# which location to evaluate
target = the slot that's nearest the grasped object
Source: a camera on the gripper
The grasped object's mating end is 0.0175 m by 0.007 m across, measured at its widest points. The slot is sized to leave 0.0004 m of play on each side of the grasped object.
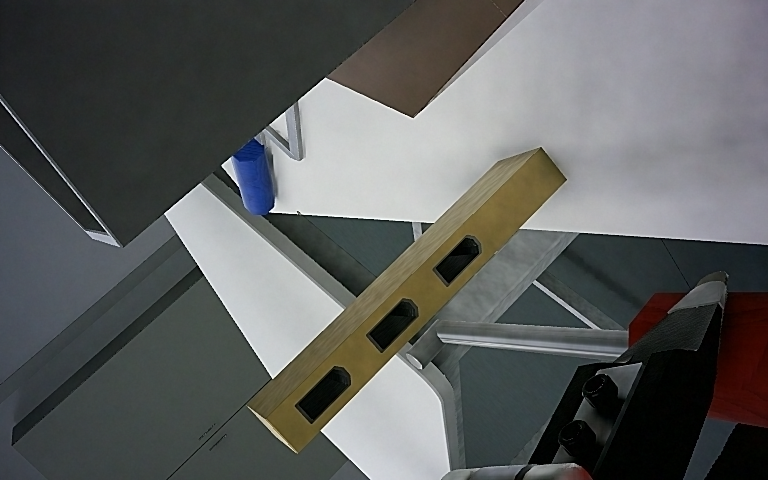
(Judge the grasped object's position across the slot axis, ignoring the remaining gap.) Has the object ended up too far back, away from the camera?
Yes
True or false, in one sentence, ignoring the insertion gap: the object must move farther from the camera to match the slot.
False, it must not move farther from the camera.
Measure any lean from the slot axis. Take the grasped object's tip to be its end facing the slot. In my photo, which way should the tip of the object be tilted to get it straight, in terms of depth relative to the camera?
Away from the camera
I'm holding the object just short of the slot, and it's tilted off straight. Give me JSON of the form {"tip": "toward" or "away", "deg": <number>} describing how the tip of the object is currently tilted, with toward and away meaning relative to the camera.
{"tip": "toward", "deg": 5}
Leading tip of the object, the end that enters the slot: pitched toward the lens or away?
Toward the lens
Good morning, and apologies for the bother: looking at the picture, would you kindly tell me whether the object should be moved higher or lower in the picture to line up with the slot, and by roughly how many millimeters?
Higher, by 4.7 mm
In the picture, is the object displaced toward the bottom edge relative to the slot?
Yes
